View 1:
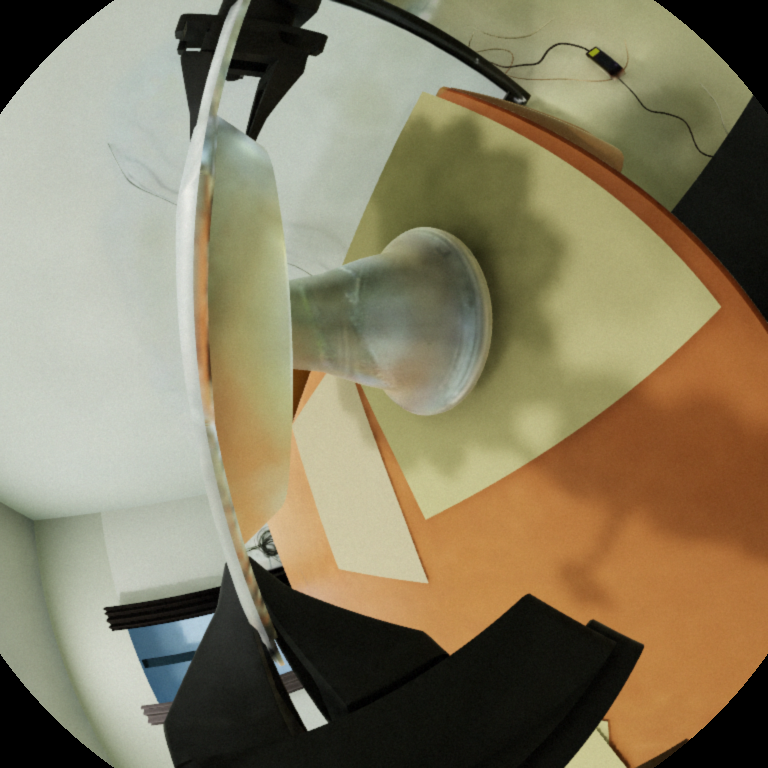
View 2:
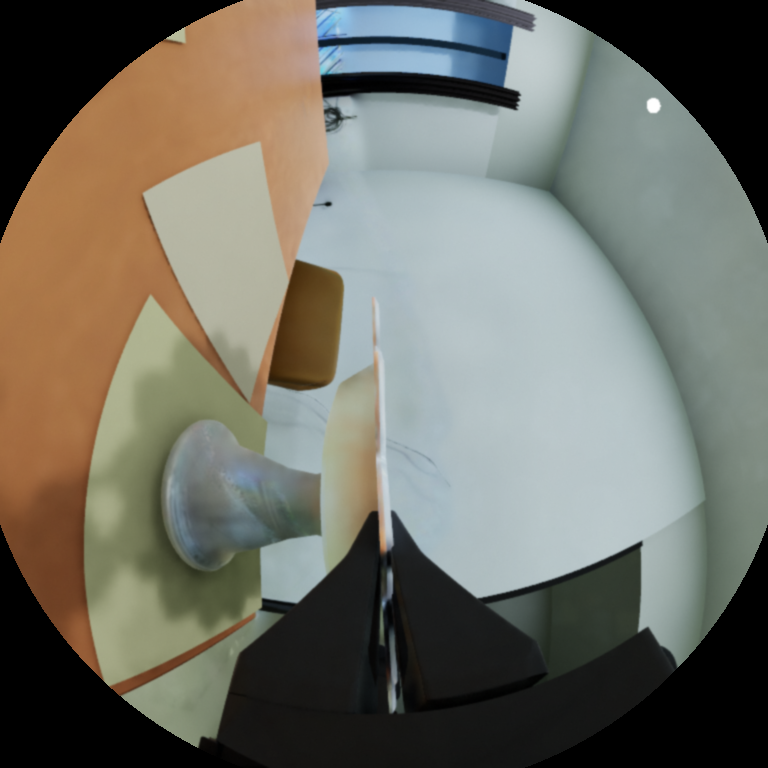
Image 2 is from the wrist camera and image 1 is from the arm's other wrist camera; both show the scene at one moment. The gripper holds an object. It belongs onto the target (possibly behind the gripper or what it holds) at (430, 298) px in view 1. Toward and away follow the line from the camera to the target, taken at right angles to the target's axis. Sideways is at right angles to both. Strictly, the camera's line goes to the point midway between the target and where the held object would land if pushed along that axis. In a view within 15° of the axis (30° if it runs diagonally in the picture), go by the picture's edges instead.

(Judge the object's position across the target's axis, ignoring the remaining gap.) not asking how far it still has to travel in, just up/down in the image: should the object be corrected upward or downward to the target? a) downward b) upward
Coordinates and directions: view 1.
b
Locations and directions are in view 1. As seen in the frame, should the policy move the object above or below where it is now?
Above
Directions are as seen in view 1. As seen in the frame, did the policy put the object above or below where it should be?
Below
